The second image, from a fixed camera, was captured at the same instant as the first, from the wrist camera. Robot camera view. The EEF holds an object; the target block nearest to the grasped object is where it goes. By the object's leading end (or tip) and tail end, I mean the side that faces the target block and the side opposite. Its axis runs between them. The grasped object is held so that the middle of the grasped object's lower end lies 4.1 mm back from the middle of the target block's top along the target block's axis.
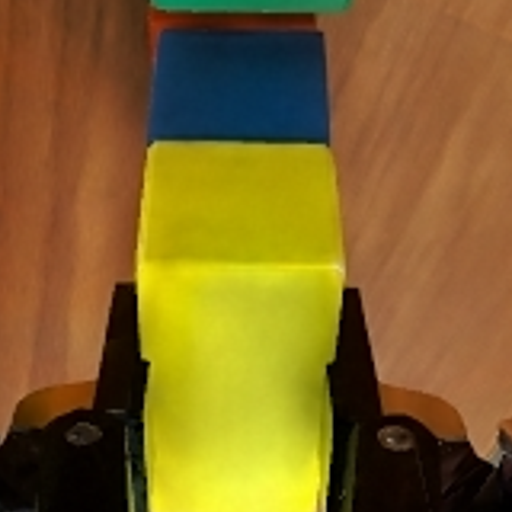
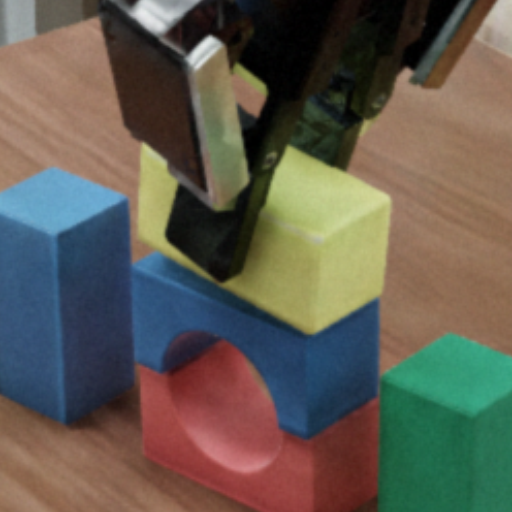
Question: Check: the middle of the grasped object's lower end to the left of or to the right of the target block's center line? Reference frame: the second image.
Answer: Right
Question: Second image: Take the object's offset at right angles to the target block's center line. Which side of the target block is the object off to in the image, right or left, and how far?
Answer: Right, 1.2 mm
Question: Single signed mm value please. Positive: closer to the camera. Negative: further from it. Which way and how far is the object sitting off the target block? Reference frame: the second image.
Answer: 1.3
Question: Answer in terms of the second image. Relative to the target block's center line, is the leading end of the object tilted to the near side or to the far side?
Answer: Far side
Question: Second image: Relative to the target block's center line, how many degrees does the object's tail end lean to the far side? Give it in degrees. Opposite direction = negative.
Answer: -4
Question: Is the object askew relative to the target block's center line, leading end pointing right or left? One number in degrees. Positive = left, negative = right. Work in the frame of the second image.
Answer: 4
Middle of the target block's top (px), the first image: [235, 269]
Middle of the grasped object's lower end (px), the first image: [236, 280]
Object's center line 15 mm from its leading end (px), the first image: [235, 343]
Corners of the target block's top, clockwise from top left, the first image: [143, 139], [333, 141], [308, 372], [158, 370]
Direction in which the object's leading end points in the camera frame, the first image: [0.02, -0.68, 0.73]
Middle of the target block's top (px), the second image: [253, 279]
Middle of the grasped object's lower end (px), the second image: [258, 267]
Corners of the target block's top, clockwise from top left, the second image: [127, 263], [205, 222], [382, 296], [306, 341]
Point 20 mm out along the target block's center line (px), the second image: [253, 210]
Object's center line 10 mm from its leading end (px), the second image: [261, 234]
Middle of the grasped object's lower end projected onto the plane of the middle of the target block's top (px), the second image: [258, 282]
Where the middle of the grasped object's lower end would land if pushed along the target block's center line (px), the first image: [236, 263]
